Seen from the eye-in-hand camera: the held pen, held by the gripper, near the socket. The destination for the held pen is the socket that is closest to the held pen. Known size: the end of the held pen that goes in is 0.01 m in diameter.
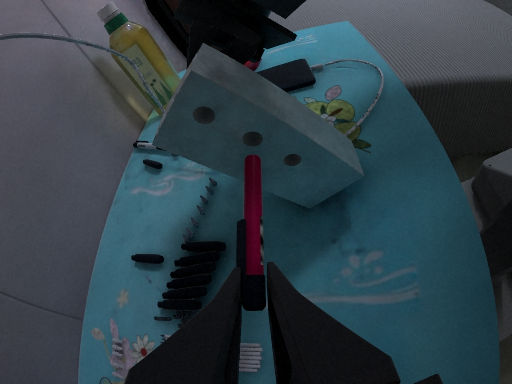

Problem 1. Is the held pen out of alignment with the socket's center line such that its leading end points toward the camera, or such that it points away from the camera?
Toward

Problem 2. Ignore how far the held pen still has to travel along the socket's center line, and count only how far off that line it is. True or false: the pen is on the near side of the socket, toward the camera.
False

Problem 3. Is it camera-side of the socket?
No.

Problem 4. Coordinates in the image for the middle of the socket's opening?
[252, 139]

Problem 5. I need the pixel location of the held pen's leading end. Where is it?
[252, 159]

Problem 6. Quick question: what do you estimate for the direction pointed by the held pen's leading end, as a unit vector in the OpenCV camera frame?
[-0.01, -0.89, 0.45]

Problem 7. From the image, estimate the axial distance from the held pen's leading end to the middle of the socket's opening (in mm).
13.0

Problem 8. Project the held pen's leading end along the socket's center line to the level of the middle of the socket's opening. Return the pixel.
[252, 143]
